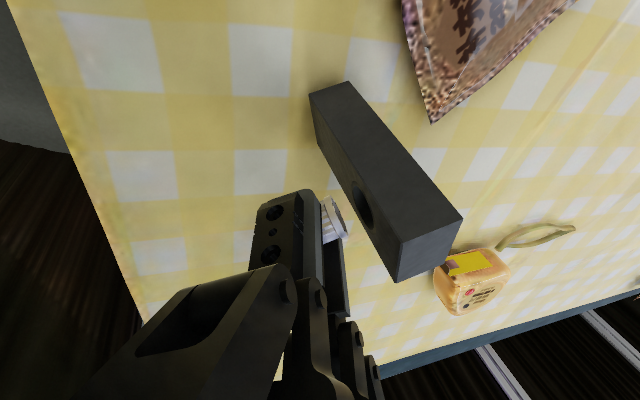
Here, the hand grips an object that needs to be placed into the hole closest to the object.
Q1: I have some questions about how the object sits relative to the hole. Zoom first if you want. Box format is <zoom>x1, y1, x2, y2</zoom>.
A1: <zoom>300, 180, 400, 280</zoom>
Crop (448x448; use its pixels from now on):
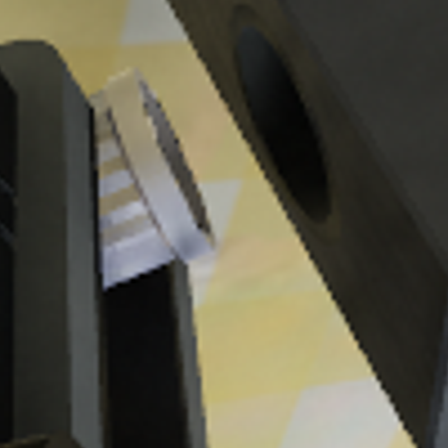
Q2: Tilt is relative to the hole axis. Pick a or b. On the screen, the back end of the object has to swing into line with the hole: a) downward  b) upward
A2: b
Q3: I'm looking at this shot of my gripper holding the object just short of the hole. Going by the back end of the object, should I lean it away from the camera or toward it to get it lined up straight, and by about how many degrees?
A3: Toward the camera, 14.7°
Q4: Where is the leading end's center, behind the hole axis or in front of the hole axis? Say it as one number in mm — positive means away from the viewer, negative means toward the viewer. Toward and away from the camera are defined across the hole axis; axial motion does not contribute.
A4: 2
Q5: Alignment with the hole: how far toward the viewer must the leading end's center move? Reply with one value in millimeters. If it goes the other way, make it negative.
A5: 2
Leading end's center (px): (175, 158)
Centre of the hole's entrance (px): (282, 124)
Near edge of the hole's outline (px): (308, 115)
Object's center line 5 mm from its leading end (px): (122, 181)
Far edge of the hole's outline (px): (260, 132)
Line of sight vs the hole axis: 76.4 deg
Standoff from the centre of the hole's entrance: 9 mm
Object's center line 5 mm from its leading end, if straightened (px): (121, 178)
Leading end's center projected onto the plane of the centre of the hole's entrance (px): (275, 120)
